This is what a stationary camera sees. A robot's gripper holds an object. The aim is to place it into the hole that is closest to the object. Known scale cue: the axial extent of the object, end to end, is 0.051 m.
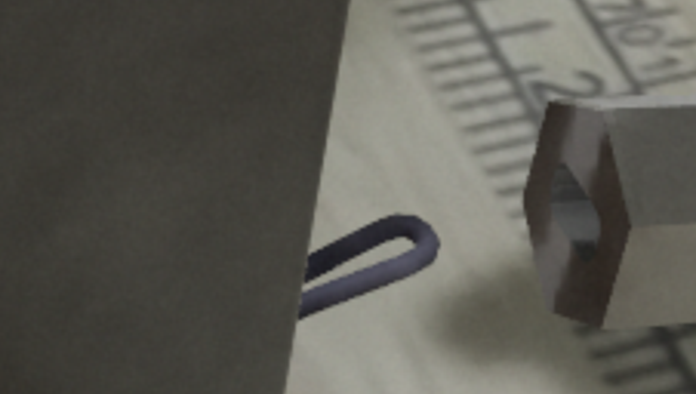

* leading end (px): x=432, y=229
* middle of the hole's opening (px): x=574, y=212
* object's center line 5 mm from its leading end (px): x=367, y=258
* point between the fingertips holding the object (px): x=13, y=382
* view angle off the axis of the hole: 64°
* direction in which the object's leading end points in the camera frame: [0.65, -0.31, 0.69]
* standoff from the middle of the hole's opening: 0.8 cm
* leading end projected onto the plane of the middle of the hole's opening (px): x=556, y=221
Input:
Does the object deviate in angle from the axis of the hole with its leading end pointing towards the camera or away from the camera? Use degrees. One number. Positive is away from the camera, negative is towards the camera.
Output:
11
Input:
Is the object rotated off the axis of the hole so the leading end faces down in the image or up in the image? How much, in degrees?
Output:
18° up
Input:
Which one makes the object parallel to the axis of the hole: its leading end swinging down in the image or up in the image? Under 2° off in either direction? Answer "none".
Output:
down
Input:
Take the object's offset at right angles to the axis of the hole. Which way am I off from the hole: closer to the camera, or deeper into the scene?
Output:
Deeper into the scene.
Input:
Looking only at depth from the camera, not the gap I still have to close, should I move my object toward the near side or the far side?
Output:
Toward the near side.
